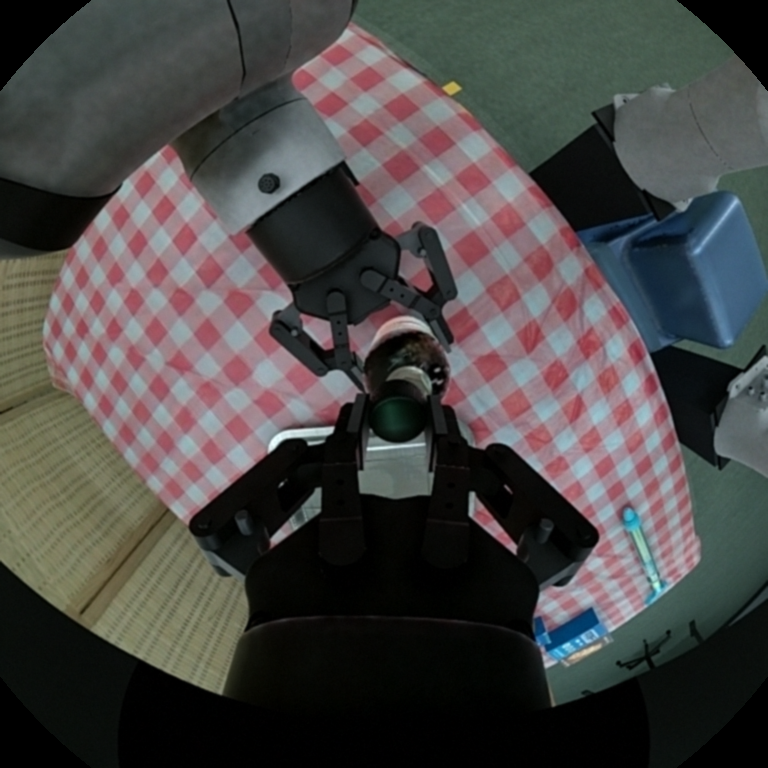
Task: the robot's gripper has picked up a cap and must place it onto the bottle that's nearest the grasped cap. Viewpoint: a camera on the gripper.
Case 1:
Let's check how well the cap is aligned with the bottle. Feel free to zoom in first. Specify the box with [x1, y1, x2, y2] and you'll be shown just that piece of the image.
[320, 340, 440, 460]
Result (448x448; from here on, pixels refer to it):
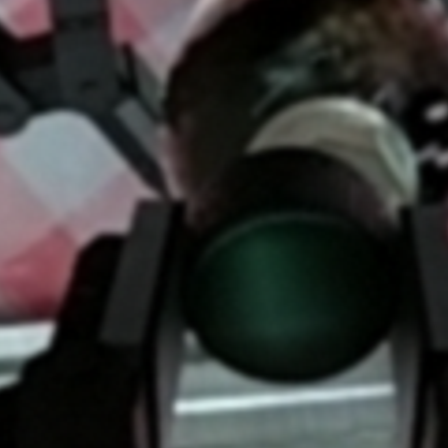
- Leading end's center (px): (291, 237)
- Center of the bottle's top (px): (333, 214)
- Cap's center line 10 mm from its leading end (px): (290, 274)
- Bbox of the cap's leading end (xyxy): [188, 144, 394, 321]
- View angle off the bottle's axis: 18.7°
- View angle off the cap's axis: 30.6°
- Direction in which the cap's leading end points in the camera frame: [0.05, -0.46, 0.89]
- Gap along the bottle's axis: 10.5 mm
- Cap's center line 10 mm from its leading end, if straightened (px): (291, 261)
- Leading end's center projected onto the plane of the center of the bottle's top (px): (290, 213)

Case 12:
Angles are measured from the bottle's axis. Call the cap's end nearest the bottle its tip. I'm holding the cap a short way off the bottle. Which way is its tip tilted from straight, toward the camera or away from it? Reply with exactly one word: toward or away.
toward

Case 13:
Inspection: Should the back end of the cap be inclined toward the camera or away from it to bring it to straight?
The back end should be inclined 10.9° toward the camera.
